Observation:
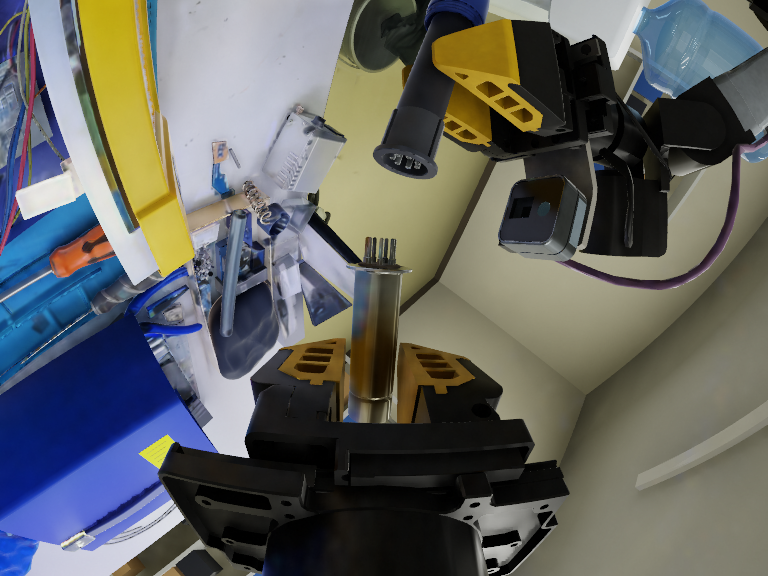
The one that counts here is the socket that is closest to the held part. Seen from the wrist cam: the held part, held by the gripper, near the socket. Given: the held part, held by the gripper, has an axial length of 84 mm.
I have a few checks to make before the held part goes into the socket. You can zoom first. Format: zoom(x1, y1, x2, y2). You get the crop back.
zoom(220, 120, 480, 380)
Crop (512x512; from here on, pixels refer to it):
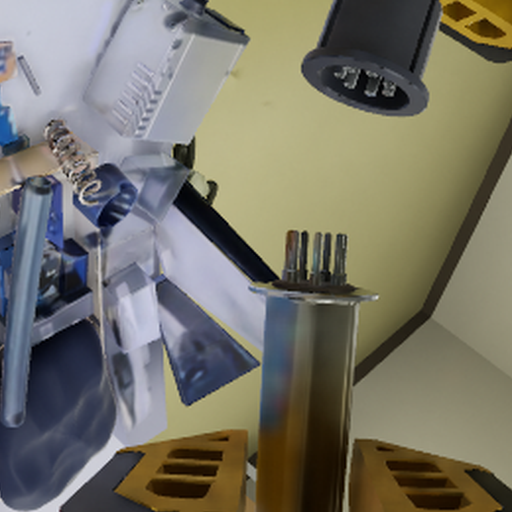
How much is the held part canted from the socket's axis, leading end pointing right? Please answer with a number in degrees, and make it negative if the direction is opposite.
-14
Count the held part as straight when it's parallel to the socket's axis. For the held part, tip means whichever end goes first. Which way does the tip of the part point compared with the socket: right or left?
Left
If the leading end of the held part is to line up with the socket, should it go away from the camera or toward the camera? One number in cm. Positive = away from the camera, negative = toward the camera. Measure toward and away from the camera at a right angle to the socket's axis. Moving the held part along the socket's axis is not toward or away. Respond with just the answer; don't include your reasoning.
-0.21
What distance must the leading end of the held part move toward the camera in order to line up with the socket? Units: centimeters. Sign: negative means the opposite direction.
0.21
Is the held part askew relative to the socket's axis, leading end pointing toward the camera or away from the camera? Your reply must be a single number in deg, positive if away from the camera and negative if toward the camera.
-8
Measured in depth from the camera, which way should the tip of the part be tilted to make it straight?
Away from the camera
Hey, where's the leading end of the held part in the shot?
[317, 231]
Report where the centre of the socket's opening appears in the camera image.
[363, 88]
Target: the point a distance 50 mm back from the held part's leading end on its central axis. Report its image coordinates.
[302, 450]
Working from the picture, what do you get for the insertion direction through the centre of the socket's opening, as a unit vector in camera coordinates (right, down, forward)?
[0.31, -0.95, 0.02]
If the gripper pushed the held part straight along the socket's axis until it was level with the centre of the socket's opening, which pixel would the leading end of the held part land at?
[364, 92]
